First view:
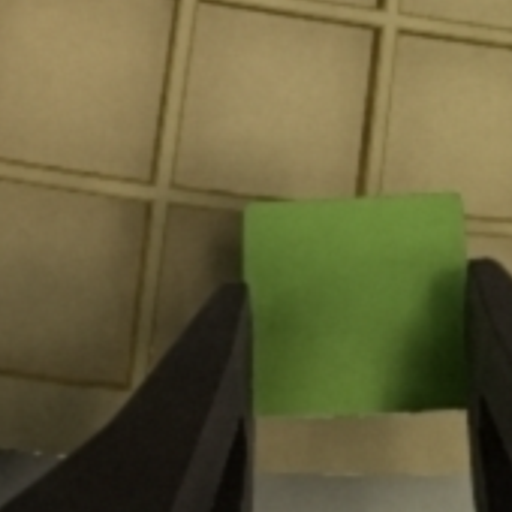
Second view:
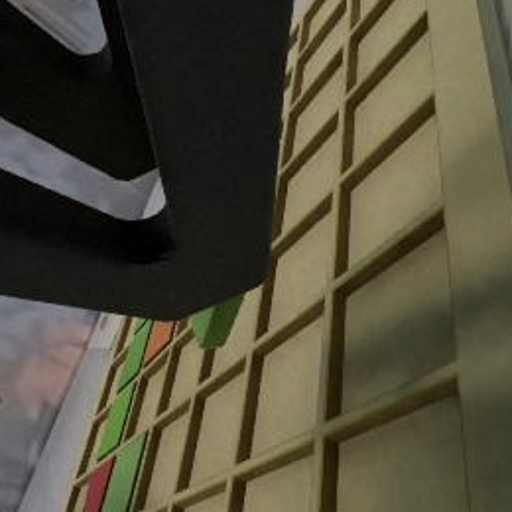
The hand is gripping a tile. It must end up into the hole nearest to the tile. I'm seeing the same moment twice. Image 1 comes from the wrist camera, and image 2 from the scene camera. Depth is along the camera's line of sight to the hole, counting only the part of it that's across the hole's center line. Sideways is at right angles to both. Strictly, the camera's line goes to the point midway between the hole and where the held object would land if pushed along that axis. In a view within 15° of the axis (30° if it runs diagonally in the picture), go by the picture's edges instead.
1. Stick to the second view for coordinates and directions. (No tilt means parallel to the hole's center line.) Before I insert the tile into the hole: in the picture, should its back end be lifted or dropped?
Lifted
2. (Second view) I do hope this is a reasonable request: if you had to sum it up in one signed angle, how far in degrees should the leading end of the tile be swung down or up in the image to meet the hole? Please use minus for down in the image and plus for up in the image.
-27°
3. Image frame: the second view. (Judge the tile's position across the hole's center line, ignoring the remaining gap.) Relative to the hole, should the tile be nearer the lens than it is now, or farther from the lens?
Nearer
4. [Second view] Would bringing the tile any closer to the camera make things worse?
No
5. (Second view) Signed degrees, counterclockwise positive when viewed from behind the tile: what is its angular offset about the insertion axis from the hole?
+7
